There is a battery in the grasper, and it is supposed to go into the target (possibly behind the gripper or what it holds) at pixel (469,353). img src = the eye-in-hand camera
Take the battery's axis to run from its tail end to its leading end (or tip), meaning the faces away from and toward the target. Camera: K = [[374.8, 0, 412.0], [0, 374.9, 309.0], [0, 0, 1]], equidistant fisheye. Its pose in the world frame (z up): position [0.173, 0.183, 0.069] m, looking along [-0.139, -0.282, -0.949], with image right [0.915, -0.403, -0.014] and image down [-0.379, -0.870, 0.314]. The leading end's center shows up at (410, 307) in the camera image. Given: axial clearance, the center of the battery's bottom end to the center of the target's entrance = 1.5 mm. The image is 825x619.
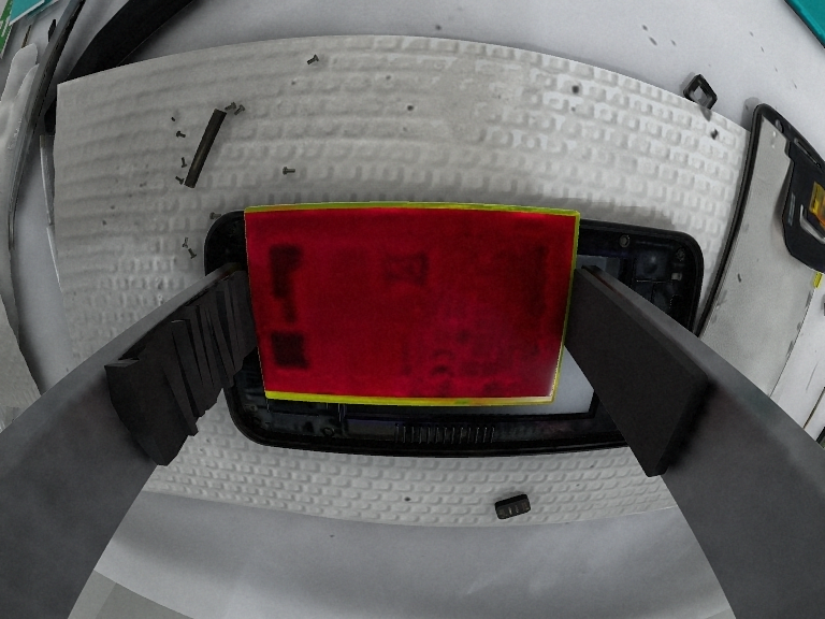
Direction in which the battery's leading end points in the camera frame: [0.01, -0.31, 0.95]
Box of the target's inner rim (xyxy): [200, 218, 708, 441]
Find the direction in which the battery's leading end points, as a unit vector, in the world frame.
[0.00, 0.00, -1.00]
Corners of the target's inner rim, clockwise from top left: (200, 218), (708, 241), (655, 441), (236, 440)
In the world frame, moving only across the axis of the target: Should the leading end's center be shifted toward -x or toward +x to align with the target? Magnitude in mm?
9 mm +x
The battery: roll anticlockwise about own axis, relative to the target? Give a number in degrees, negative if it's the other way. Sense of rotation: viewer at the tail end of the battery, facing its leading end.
+0.7
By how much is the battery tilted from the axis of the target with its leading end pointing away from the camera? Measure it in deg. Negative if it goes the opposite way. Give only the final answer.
+0.2
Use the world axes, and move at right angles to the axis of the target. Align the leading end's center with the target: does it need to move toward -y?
Yes
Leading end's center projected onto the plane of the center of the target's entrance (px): (410, 306)
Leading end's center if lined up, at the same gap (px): (470, 355)
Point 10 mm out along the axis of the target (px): (475, 371)
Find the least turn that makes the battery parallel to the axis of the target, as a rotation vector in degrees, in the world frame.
[0, 0, 0]
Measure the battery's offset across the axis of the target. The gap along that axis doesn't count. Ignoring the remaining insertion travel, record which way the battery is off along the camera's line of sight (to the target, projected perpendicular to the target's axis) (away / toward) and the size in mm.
Toward, 15 mm
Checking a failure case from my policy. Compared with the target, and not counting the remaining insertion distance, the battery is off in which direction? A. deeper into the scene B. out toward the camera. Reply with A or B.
B
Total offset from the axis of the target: 19 mm
